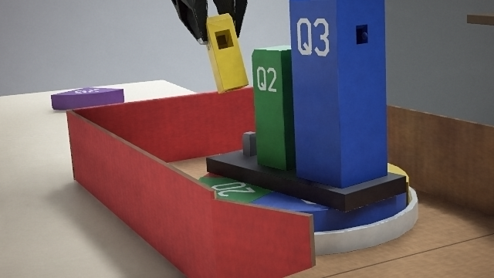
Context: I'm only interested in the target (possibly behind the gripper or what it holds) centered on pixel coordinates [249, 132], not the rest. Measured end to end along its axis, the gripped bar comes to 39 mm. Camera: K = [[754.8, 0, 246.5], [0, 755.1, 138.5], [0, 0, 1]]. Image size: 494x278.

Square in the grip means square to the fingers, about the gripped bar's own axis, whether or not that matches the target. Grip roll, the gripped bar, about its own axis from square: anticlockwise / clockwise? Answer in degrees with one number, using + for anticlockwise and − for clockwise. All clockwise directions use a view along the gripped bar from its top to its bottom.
-13

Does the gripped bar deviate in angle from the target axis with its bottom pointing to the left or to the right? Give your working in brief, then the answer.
Bottom at (233, 89)
30 mm back along its center line: (219, 34)
If it were straight, that would be at (230, 31)
The difference has a component of 11.0 px to the left
At about 1.92 px/mm, that's 11.0 / 1.92 = 5.7 mm
Its top leans asin(5.7 / 30) = 11° that way, so its bottom points to the right
So: Right

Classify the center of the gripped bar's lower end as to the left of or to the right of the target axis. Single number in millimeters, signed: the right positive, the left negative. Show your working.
Bottom at (233, 89), target at (249, 132)
Gap along the axis ≈ 23.8 mm
Pushed straight on, it lands at (236, 133)
Its miss has a component of 13.8 px to the left
Scale that way ≈ 1.88 px/mm
Offset = 13.8 / 1.88 = 7.3 mm
So: -7.3

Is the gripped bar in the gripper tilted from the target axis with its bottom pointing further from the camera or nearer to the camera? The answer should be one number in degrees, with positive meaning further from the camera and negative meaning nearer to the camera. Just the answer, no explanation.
-13

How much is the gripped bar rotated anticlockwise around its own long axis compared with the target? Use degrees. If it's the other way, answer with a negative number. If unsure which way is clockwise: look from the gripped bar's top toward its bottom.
-22

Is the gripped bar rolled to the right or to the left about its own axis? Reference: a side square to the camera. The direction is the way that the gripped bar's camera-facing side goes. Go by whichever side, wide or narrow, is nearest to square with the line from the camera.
Right

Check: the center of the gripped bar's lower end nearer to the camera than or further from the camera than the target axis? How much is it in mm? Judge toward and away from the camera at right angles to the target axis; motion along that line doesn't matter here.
Can't tell exactly from this view: somewhere between 7.0 mm nearer and 4.0 mm further. I'd look again from closer, or from another side.

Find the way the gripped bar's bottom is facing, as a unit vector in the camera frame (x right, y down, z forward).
[0.25, 0.97, -0.01]

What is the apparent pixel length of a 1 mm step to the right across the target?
1.9
